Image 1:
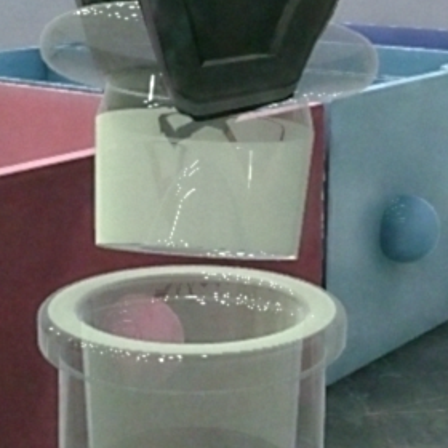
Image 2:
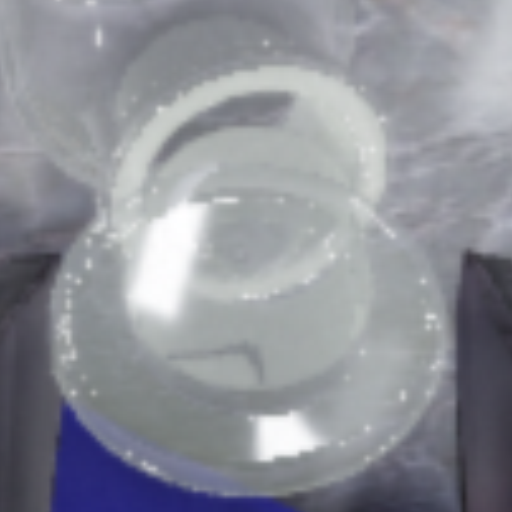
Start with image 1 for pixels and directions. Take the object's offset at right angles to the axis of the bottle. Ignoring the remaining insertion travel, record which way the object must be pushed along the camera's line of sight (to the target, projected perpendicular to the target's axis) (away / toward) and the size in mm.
Toward, 2.0 mm
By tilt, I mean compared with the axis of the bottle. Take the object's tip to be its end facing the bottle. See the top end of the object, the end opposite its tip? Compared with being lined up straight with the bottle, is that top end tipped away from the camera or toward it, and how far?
Away from the camera, 17.8 degrees.
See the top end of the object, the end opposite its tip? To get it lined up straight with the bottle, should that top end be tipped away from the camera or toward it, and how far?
Toward the camera, 17.8 degrees.
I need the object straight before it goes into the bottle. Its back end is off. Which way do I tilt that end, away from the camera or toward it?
Toward the camera.
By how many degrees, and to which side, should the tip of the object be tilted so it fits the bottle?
3.8° to the right
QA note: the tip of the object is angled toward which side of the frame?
Left
